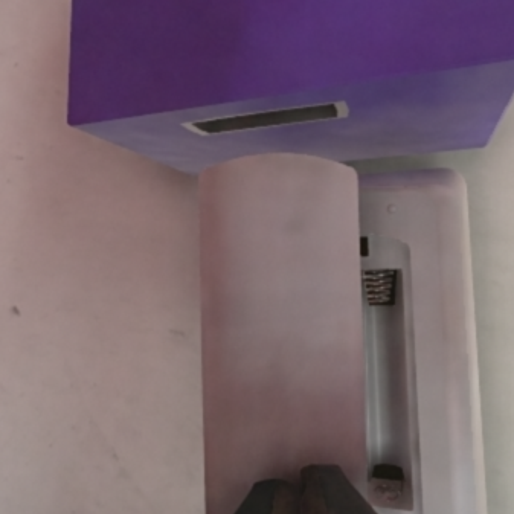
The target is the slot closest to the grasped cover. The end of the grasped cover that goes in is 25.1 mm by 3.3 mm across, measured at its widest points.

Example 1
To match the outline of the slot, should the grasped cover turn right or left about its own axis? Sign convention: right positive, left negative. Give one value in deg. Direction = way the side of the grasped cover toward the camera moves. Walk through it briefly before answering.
Across its leading end, its midline runs from (220, 155) to (334, 153)
Matched to the slot, that would run from (226, 159) to (333, 149)
So it's rolled about 19° right
So: -19
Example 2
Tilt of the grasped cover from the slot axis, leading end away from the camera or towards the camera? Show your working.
If it were straight, the grasped cover would be seen about 73° from end-on
It's seen about 77° from end-on
Its back end leans 77 - 73 = 4° away from the camera, so its leading end points towards the camera
So: towards
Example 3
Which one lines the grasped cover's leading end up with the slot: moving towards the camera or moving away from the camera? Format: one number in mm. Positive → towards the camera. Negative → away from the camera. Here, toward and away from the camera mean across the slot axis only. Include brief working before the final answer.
Leading end at (278, 154), slot at (264, 119)
Gap along the axis ≈ 10.0 mm
Pushed straight in, it lands at (277, 94)
Its miss has a component of 25.2 px towards the camera
Scale that way ≈ 2.38 px/mm
Offset = 25.2 / 2.38 = 10.6 mm
So: -10.6
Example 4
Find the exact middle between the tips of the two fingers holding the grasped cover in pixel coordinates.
(299, 509)
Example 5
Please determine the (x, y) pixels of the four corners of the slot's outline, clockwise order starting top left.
(188, 122), (333, 102), (340, 116), (206, 134)
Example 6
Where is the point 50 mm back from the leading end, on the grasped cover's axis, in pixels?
(286, 469)
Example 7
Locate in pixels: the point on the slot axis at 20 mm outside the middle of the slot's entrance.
(265, 224)
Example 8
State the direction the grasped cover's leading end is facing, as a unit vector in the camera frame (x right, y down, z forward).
[-0.03, -1.00, 0.02]
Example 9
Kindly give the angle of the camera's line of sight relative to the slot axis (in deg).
68°
